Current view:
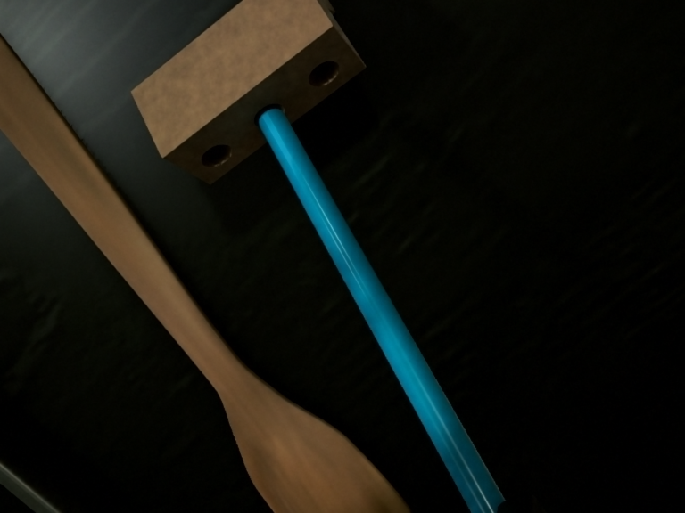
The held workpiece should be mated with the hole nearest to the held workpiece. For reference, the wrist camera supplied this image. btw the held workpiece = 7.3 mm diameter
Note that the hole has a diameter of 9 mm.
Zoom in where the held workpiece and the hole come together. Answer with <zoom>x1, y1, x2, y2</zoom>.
<zoom>200, 90, 340, 230</zoom>
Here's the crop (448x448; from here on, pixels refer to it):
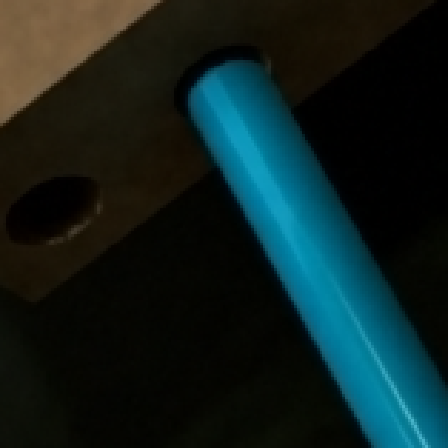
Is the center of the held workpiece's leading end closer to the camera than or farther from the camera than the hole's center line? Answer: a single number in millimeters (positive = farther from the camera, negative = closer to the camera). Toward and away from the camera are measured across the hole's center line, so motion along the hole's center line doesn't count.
-2.7
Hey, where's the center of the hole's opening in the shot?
(222, 83)
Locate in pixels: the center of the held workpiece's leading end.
(224, 84)
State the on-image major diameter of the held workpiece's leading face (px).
88 px
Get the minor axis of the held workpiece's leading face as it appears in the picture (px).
52 px
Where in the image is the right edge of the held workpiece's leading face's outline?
(262, 63)
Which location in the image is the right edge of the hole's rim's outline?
(269, 56)
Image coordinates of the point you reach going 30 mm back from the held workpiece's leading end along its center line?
(380, 364)
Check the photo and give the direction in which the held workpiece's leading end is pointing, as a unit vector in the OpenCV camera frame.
[-0.45, -0.80, 0.40]
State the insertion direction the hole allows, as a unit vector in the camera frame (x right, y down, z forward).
[-0.45, -0.80, 0.40]
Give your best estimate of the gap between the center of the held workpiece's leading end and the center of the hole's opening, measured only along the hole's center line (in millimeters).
2.1 mm
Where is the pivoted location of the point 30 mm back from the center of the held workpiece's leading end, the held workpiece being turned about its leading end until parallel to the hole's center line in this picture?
(381, 363)
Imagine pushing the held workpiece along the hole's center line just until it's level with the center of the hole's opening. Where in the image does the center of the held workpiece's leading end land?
(213, 66)
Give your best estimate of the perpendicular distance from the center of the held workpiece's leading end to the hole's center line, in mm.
2.7 mm
